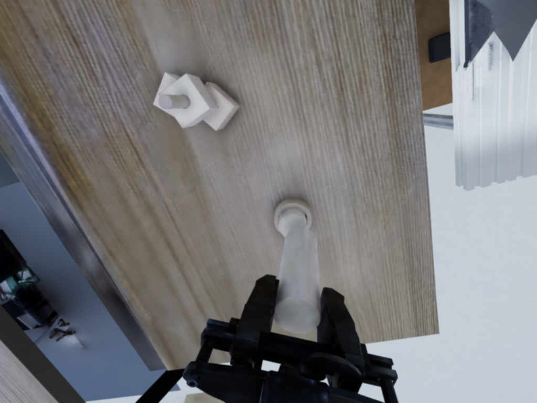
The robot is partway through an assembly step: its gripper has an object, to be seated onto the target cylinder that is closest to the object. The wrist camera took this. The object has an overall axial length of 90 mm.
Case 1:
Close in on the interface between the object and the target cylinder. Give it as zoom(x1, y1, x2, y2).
zoom(210, 170, 350, 310)
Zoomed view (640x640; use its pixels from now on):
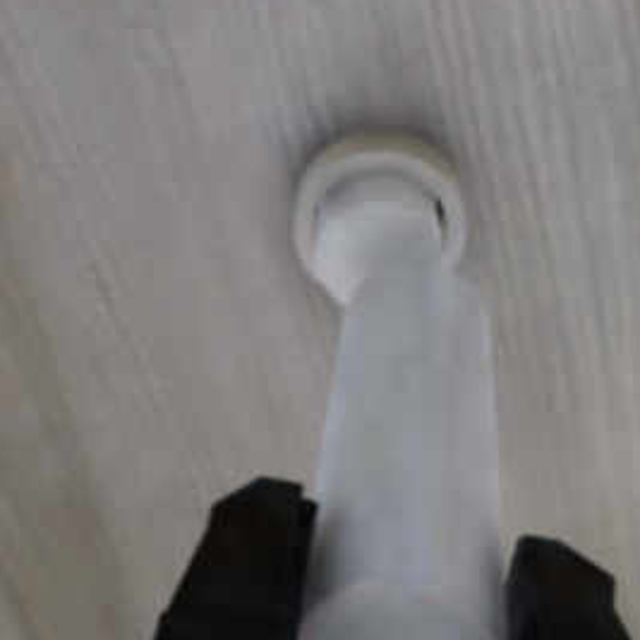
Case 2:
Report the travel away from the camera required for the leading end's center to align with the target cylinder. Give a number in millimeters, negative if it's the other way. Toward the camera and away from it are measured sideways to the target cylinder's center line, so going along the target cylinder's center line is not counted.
-2.9
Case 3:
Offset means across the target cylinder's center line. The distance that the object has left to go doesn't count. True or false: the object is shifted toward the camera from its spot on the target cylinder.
False
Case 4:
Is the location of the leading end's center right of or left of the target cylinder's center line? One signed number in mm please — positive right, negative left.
7.3
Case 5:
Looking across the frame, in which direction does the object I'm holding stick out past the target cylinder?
To the right.
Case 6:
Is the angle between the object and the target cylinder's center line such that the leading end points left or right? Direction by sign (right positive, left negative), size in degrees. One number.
4
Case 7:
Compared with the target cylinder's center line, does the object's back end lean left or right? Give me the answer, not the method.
Left
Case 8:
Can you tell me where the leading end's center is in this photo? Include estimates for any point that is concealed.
(416, 324)
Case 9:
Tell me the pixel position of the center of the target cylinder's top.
(378, 259)
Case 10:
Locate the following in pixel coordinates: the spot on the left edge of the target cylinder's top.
(314, 262)
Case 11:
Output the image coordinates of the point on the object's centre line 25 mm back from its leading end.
(412, 393)
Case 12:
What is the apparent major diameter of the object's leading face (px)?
145
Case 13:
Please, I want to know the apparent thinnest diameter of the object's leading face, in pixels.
125
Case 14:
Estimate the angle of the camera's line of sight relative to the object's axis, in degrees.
30
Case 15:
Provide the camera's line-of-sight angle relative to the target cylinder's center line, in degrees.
27
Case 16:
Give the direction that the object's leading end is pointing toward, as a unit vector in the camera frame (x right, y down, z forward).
[0.15, -0.37, 0.92]
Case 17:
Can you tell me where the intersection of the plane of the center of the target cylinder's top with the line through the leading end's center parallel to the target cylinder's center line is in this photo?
(411, 269)
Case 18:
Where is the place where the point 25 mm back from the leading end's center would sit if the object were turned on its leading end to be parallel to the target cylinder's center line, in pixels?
(422, 394)
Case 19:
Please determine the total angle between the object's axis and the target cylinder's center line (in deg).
4
